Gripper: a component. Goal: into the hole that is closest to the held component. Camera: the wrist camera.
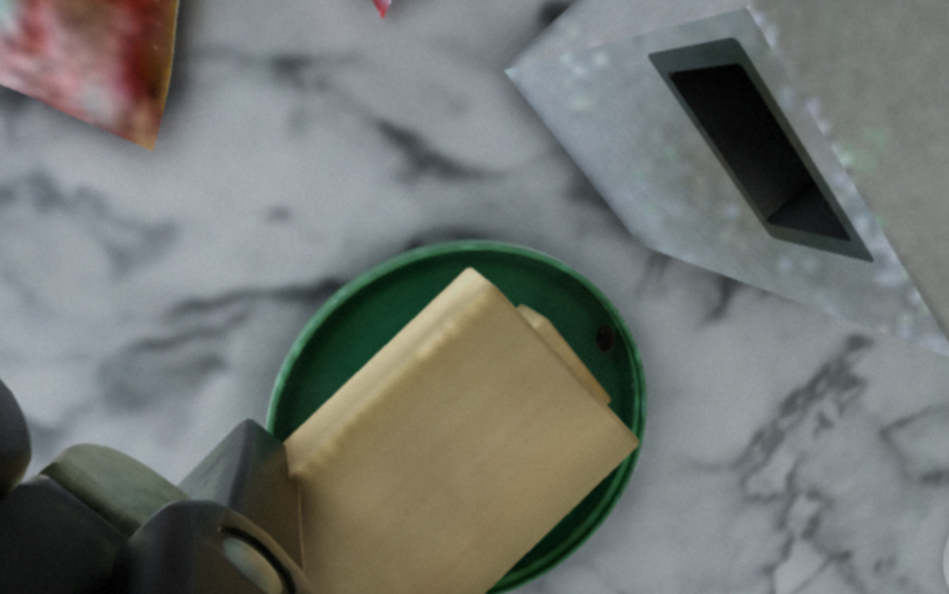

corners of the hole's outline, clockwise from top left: (666,72), (740,62), (852,242), (768,223)
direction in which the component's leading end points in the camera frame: [0.72, -0.69, 0.02]
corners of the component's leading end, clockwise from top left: (469,264), (493,283), (643,444), (597,401)
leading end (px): (552,350)
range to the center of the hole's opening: 9.1 cm
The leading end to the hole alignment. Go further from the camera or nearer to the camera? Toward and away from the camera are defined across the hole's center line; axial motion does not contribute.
further
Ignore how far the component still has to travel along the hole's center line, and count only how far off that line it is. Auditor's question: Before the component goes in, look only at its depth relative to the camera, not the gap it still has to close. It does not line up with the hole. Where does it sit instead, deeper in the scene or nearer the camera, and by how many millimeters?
Nearer the camera, 2.8 mm
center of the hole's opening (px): (756,154)
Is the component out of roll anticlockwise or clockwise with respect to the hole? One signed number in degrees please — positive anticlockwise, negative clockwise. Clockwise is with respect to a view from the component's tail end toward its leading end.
5
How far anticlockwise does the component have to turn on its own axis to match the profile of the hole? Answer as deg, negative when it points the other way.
-5
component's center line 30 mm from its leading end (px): (364,530)
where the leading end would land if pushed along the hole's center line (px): (766,149)
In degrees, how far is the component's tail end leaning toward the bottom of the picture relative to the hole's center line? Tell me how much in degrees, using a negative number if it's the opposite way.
1
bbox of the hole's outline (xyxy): [666, 62, 852, 242]
